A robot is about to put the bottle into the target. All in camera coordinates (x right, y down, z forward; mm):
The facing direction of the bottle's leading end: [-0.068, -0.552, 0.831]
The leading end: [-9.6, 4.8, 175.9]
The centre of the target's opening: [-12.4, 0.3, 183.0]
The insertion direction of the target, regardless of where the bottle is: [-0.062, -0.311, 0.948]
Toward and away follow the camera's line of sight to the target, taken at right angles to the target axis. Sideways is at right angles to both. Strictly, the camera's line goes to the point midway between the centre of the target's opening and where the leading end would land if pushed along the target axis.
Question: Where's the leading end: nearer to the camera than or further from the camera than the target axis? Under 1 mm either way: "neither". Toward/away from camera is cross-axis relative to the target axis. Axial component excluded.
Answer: Further
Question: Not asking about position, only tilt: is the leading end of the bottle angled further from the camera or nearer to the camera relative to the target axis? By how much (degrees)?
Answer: 15 degrees nearer
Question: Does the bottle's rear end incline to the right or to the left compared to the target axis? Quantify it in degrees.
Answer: 1 degree right
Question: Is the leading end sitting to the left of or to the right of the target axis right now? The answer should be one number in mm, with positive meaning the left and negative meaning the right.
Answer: -2.3
